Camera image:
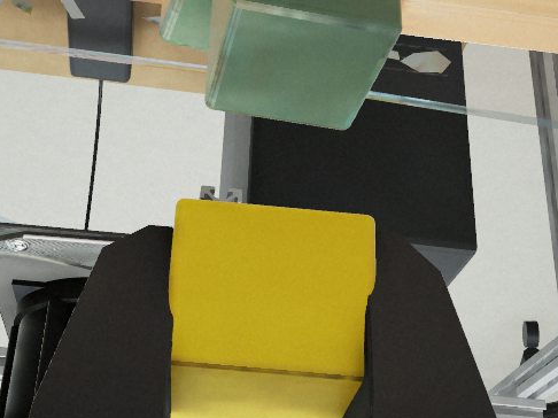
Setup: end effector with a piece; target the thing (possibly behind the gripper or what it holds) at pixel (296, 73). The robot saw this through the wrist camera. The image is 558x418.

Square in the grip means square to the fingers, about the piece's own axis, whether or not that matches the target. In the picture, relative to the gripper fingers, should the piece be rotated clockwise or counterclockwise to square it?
It should be rotated counterclockwise.

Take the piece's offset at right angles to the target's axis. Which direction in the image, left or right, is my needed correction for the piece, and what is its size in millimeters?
Right, 4.2 mm

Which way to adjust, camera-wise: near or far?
Near.

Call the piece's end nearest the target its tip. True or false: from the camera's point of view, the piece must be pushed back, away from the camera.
False

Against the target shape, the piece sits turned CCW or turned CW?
CCW
